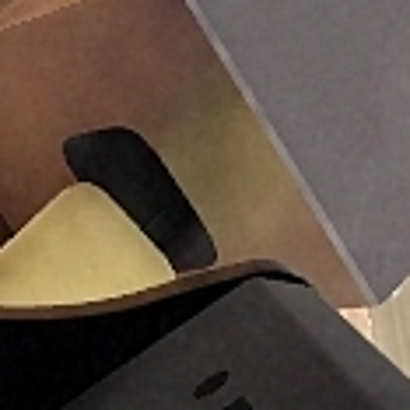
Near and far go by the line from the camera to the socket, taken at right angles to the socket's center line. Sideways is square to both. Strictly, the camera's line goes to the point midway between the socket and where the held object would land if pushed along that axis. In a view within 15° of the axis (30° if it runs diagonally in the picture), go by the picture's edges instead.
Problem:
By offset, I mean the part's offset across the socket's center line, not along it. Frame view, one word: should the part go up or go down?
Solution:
up

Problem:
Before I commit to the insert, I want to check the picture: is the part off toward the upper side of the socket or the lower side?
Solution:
It's off toward the lower side in the picture.

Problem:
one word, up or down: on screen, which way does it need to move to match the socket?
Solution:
up

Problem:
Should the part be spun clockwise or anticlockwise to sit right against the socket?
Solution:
clockwise
